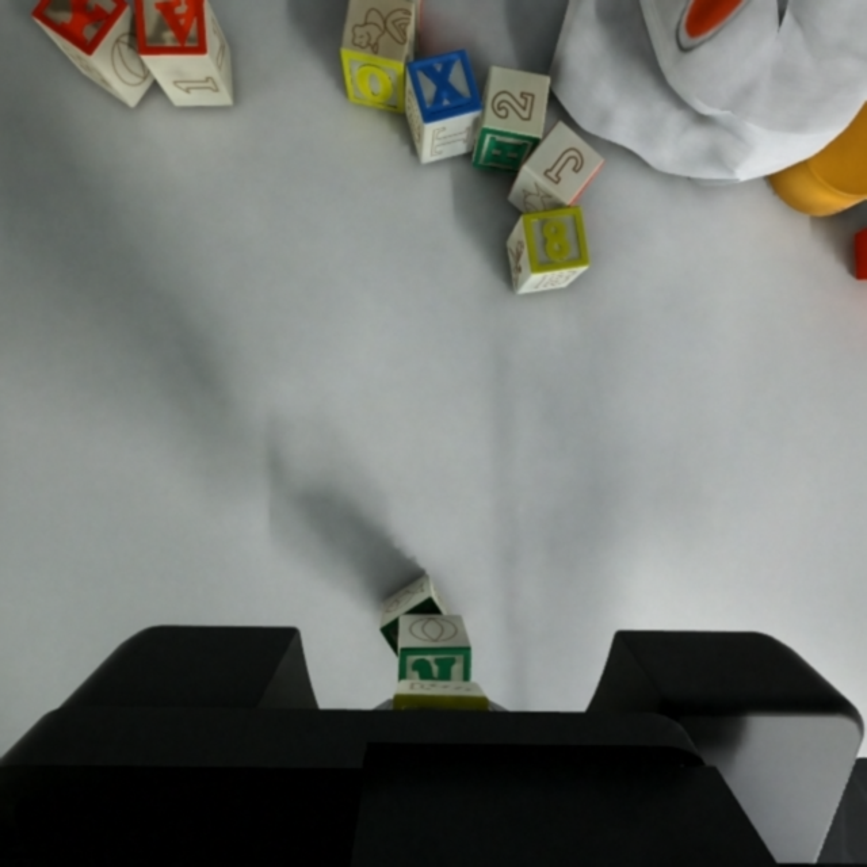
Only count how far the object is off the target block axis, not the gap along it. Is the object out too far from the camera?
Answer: Yes

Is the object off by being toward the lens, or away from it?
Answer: Away from the lens, 4 mm.

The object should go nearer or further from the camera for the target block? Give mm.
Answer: Nearer, 4 mm.

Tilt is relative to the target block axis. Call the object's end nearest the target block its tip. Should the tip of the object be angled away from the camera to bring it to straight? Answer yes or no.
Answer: no

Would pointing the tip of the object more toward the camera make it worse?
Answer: No

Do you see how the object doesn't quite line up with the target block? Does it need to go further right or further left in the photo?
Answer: It needs to go further right.
